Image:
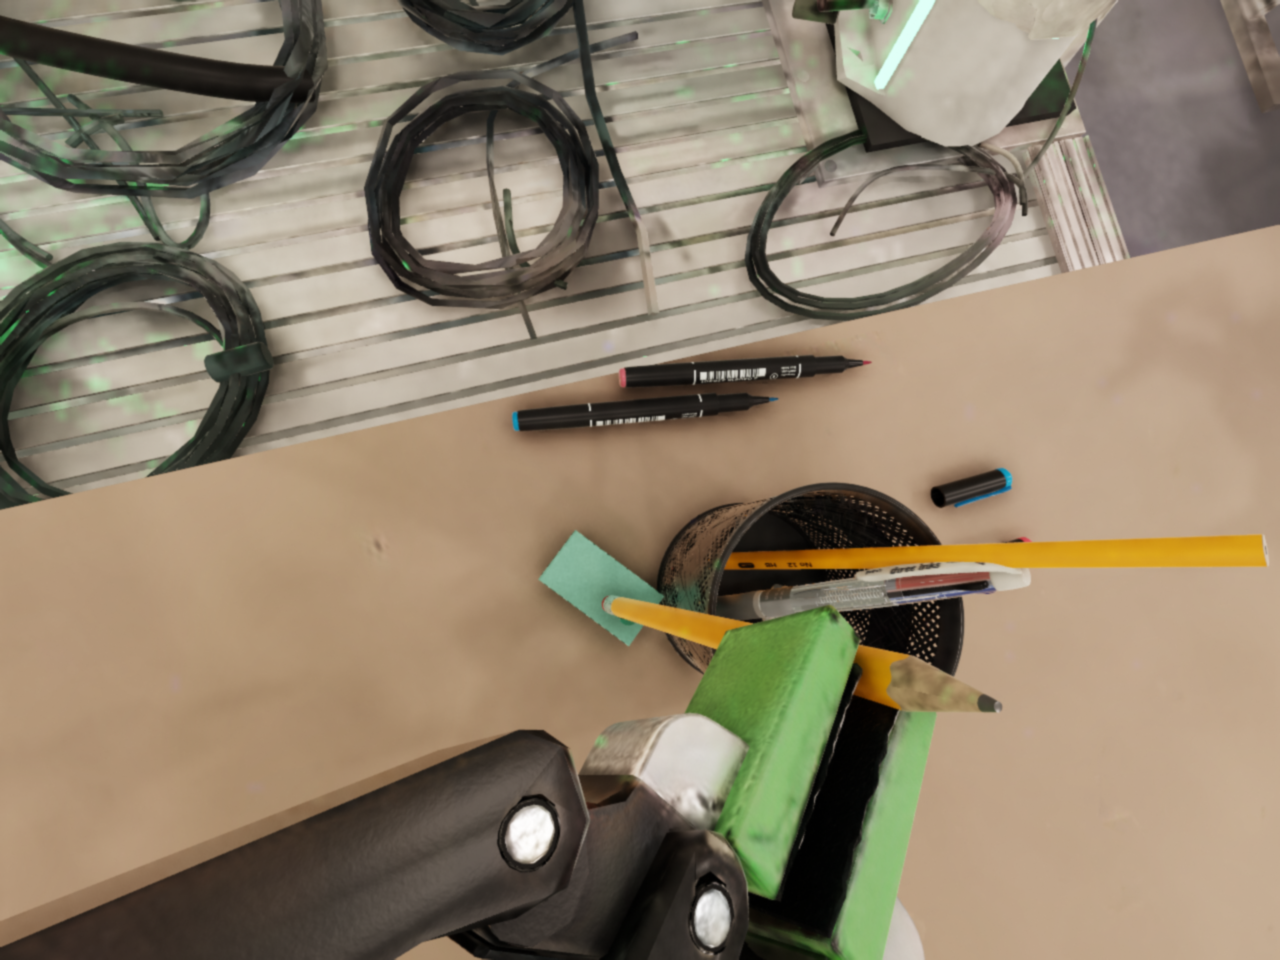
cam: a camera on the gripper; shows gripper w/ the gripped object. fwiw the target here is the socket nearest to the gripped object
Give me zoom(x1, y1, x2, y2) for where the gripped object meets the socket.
zoom(560, 530, 670, 640)
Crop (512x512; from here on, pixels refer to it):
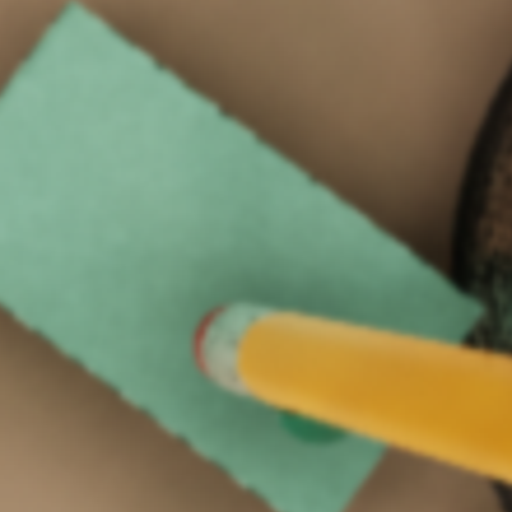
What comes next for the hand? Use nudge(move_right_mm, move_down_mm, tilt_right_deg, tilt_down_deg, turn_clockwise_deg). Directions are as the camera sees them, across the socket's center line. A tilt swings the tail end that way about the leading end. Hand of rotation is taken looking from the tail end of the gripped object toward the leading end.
nudge(8.2, 4.7, -9, 2, 0)
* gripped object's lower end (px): (229, 344)
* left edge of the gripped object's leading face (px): (192, 345)
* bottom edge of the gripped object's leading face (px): (229, 383)
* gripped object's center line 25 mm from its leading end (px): (307, 364)
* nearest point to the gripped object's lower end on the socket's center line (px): (323, 398)
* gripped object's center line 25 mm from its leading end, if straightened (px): (256, 375)
